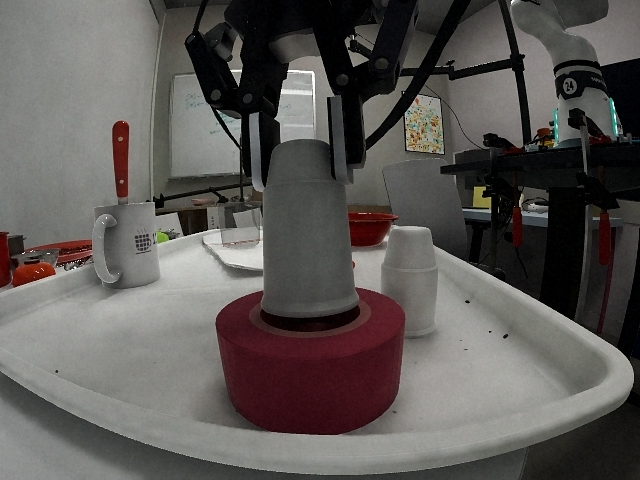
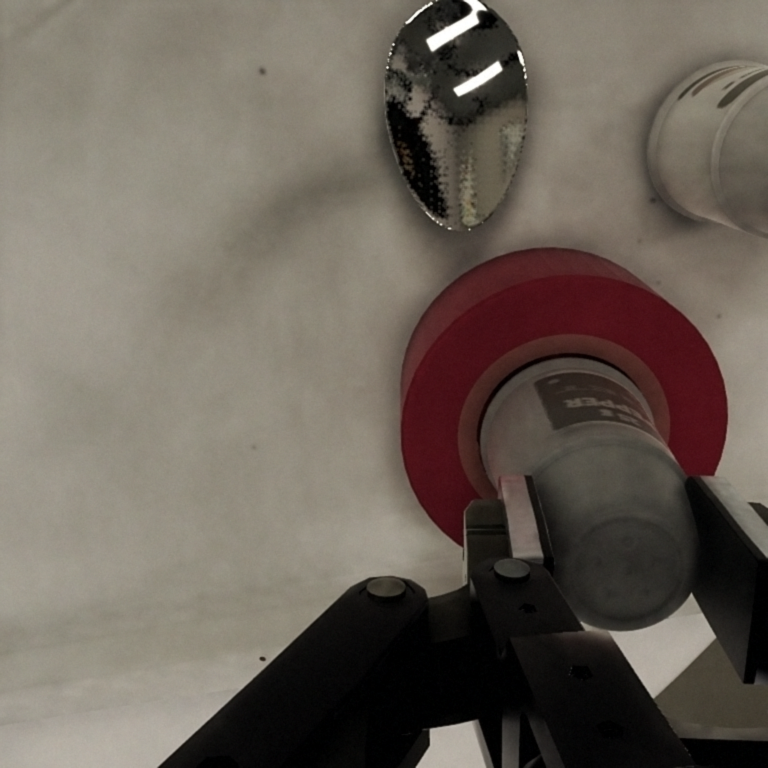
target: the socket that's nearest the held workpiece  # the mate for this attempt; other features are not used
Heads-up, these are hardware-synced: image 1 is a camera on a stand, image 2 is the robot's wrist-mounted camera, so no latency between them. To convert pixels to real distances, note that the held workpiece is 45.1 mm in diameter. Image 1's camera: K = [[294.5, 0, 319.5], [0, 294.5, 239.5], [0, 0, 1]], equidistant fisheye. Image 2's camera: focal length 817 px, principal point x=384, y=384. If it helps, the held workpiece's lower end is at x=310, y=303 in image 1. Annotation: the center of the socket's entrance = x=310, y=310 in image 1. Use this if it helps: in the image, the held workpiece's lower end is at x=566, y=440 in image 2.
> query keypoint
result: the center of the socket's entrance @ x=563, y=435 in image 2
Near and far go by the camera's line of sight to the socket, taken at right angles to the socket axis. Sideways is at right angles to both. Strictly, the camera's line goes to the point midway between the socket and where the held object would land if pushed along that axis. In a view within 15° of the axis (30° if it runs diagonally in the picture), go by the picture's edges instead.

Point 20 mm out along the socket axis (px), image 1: x=308, y=268
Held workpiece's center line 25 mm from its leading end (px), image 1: x=307, y=249
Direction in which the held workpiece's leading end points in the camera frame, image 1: [0.05, 1.00, 0.04]
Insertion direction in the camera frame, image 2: [0.02, -0.34, 0.94]
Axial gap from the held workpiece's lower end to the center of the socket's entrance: 3.4 mm
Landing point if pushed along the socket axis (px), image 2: x=563, y=434
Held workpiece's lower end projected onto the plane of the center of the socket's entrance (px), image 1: x=310, y=310
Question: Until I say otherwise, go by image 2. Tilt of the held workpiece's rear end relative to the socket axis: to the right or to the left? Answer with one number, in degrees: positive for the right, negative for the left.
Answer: 0
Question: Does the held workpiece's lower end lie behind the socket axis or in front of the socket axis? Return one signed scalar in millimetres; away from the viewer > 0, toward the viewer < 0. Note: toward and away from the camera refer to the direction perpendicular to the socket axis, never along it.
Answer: -0.1
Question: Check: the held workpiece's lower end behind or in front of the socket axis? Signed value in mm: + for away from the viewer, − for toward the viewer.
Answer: -0.1
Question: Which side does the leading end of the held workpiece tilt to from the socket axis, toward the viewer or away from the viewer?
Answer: Away
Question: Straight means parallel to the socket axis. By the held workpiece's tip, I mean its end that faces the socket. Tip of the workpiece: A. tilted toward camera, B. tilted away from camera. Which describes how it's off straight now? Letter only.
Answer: B
